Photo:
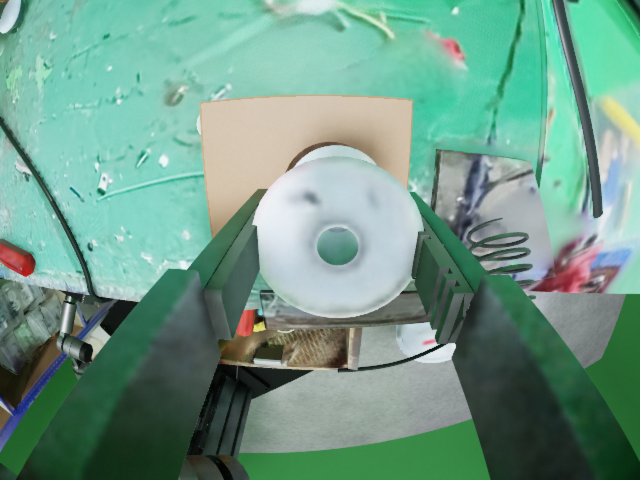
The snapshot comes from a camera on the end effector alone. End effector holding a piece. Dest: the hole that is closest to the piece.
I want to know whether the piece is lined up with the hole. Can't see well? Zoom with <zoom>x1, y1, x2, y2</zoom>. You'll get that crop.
<zoom>230, 110, 420, 300</zoom>
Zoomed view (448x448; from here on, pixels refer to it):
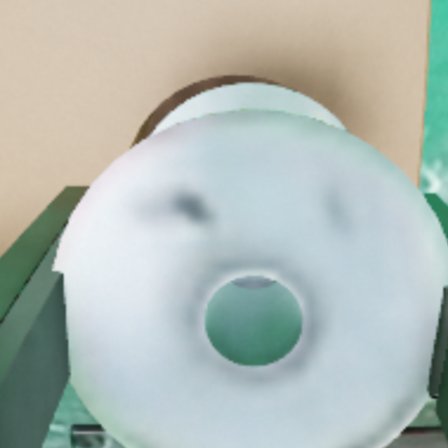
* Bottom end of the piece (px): [251, 203]
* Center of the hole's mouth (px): [236, 187]
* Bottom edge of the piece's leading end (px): [249, 316]
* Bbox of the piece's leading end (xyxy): [132, 83, 369, 315]
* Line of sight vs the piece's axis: 11°
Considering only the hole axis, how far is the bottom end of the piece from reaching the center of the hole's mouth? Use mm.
Can't tell exactly when looking along the axis: about 9 to 23 mm. A side view would settle it.
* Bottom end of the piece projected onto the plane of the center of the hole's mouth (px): [249, 186]
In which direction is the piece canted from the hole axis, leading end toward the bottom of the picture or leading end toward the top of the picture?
Down
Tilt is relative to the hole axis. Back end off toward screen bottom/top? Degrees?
Toward screen top, 4°
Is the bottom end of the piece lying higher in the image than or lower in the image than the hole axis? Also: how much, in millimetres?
0 mm
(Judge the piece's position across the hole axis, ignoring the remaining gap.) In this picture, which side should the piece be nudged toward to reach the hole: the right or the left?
It should be nudged toward the left.
